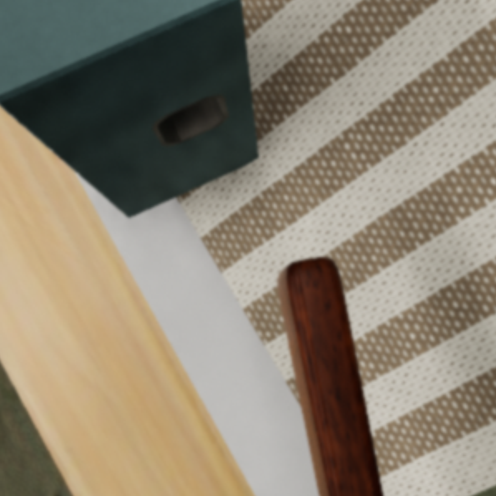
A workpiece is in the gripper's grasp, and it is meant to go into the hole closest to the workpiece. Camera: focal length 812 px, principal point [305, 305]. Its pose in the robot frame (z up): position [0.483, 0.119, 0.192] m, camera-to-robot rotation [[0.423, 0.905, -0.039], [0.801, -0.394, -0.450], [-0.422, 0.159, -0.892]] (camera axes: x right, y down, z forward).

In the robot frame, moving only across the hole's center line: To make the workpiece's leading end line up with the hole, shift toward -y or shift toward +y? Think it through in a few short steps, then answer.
Move to the right ≈ -8.3 mm, along [0.00, 0.89, -0.46]
Move further from the camera ≈ 6.9 mm, along [0.00, -0.46, -0.89]
y: -8.3 × 0.89 + 6.9 × -0.46 = -10.6 mm
Answer: -y
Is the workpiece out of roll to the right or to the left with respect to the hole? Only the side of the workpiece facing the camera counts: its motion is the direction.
Right
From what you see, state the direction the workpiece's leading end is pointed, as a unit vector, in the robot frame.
[-0.97, 0.21, -0.12]
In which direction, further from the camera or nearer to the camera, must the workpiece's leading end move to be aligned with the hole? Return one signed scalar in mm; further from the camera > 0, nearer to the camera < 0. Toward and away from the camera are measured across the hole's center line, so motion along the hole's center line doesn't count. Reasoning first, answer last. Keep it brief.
Leading end at [303, 259], hole at [192, 121]
Gap along the axis ≈ 34.1 mm
Pushed straight in, it lands at [227, 93]
Its miss has a component of 11.2 px nearer to the camera
Scale that way ≈ 1.61 px/mm
Offset = 11.2 / 1.61 = 7.0 mm
Answer: 7.0
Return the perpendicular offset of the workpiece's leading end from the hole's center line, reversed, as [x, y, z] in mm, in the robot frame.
[-0.1, -10.6, -2.4]
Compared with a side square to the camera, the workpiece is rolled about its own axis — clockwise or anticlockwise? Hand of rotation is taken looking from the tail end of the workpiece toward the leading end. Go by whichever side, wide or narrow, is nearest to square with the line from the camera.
Clockwise
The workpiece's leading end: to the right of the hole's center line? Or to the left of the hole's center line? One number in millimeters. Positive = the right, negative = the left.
8.3
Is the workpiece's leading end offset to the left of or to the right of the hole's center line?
Right
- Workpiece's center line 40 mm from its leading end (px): [345, 473]
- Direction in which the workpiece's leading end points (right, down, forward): [-0.19, -0.98, 0.05]
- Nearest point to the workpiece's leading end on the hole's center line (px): [265, 280]
